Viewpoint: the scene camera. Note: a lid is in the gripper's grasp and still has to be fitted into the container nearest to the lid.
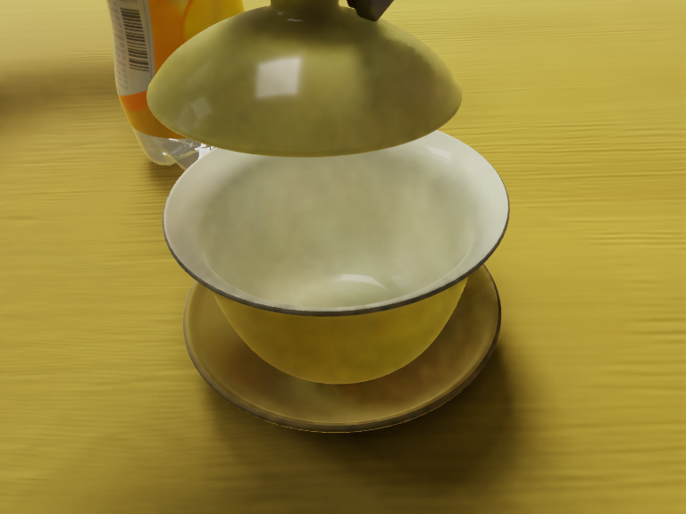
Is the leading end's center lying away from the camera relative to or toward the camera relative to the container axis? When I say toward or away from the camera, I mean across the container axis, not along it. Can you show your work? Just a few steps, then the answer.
Leading end at [306, 89], container at [335, 193]
Gap along the axis ≈ 27.2 mm
Pushed straight in, it lands at [314, 183]
Its miss has a component of 10.9 px away from the camera
Scale that way ≈ 2.05 px/mm
Offset = 10.9 / 2.05 = 5.3 mm
=> Away
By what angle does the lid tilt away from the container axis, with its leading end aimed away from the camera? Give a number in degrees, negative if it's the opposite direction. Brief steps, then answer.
If it were straight, the lid would be seen about 66° from end-on
It's seen about 69° from end-on
Its top leans 69 - 66 = 3° away from the camera, so its leading end points toward the camera
=> -3
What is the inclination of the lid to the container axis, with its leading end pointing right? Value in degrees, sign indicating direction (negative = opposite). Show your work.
Leading end at [306, 89]
10 mm back along its center line: [305, 47]
If it were straight, that would be at [303, 48]
The difference has a component of 2.6 px right
At about 4.29 px/mm, that's 2.6 / 4.29 = 0.6 mm
Its top leans asin(0.6 / 10) = 3° that way, so its leading end points left
=> -3
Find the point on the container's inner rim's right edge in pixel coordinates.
[497, 181]
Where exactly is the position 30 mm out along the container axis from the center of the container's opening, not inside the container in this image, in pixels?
[329, 85]
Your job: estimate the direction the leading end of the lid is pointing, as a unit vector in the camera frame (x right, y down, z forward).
[-0.02, 0.81, 0.59]
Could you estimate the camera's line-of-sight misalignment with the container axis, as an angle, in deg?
56°
